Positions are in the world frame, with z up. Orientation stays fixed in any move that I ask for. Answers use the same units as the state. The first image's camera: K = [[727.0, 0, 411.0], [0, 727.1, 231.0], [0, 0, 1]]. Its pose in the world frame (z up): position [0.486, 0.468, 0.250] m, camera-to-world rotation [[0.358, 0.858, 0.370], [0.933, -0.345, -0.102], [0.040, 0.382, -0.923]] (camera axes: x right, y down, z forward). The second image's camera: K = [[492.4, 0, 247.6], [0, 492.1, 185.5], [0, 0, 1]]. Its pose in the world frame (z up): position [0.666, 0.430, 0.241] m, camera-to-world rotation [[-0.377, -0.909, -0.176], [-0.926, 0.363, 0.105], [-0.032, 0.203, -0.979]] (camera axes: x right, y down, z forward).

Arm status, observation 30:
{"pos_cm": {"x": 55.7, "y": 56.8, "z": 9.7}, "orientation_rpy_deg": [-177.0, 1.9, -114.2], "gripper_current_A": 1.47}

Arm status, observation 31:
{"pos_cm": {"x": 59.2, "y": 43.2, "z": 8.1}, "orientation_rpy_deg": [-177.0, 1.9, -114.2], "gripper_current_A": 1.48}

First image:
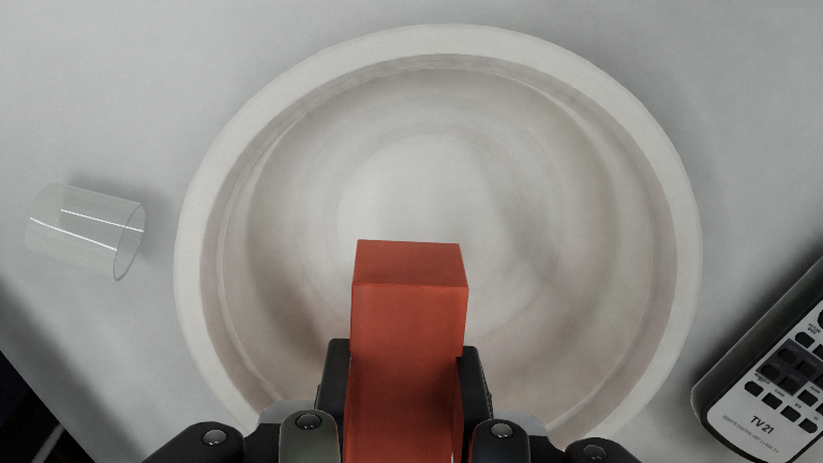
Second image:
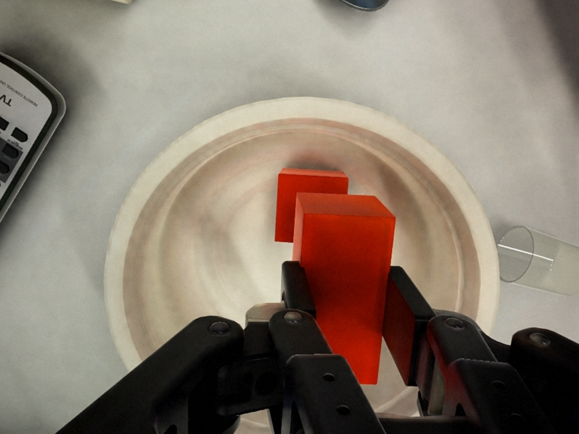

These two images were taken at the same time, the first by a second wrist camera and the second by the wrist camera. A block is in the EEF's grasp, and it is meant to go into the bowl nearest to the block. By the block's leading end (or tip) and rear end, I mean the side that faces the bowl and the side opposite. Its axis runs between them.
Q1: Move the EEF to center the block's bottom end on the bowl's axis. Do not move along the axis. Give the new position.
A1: {"x": 58.5, "y": 44.7, "z": 8.1}
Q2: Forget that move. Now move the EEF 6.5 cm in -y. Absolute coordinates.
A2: {"x": 59.2, "y": 36.7, "z": 8.1}
